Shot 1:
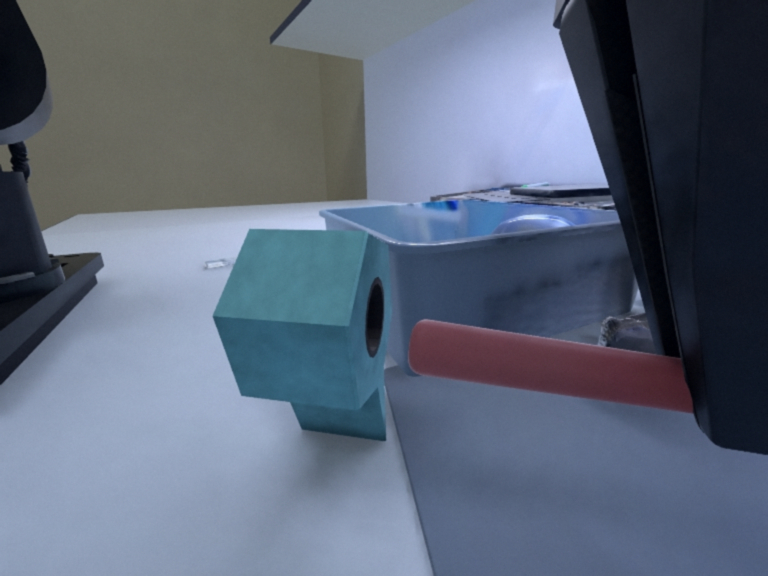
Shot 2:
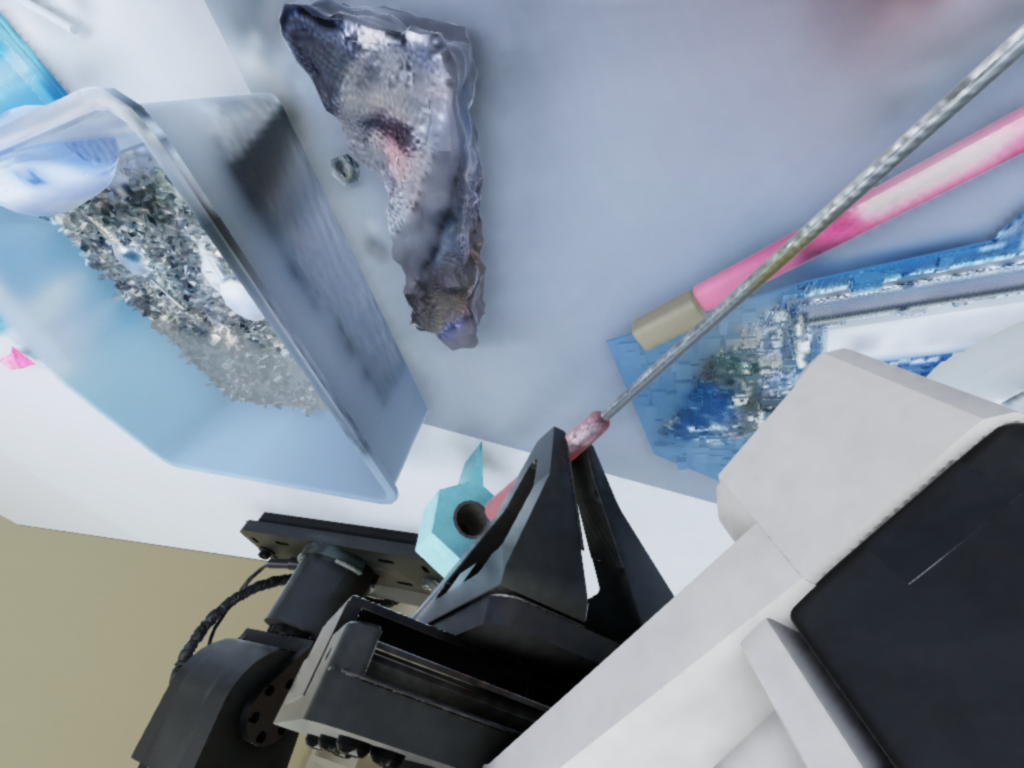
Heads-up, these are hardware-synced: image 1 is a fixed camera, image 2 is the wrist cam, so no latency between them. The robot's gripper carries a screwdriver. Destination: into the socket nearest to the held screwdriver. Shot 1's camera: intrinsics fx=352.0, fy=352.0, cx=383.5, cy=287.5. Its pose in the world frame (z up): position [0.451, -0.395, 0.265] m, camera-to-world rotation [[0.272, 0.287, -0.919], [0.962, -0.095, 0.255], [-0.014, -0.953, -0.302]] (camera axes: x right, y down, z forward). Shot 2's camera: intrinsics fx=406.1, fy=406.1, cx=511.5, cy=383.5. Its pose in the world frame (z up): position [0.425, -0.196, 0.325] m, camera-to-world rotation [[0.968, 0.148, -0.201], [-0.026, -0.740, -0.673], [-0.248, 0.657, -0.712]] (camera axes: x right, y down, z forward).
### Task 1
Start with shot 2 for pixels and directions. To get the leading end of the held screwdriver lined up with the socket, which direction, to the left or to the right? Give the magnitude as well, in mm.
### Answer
Left, 7.6 mm
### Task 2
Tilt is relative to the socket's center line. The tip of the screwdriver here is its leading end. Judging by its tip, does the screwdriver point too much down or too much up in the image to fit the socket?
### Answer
down
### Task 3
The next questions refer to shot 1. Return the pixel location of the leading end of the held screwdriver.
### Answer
[410, 345]
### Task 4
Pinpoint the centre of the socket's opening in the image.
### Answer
[375, 317]
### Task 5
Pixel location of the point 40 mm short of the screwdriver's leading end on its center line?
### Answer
[618, 377]
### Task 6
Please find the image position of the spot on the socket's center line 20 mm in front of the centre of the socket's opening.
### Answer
[462, 323]
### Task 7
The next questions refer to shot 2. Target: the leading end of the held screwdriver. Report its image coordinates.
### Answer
[494, 513]
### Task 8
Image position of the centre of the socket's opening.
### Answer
[471, 519]
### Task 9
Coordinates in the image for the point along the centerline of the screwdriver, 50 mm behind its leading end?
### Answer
[550, 462]
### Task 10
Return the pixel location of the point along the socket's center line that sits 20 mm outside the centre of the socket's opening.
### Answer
[488, 503]
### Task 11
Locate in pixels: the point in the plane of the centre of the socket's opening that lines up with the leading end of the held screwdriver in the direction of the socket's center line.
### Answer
[486, 520]
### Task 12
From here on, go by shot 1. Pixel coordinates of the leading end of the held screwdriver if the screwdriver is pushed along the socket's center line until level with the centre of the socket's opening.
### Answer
[368, 341]
